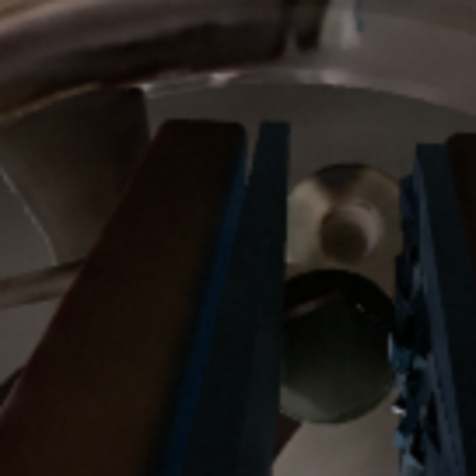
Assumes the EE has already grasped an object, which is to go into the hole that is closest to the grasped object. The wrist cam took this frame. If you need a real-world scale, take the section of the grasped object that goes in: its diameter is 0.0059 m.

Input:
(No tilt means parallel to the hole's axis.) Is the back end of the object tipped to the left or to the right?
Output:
right
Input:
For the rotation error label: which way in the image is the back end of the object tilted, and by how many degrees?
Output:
Right, 5°
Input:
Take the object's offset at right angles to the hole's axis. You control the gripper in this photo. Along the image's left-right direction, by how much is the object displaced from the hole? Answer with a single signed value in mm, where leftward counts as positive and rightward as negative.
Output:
+6.5 mm
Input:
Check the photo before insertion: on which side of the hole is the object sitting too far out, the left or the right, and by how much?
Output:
The left, 6.5 mm
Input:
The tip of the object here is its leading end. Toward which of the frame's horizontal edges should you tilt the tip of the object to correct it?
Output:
Toward the bottom edge
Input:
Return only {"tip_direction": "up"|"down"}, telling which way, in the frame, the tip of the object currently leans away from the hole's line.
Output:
{"tip_direction": "up"}
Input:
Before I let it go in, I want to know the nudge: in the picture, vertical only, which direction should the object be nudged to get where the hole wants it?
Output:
Up
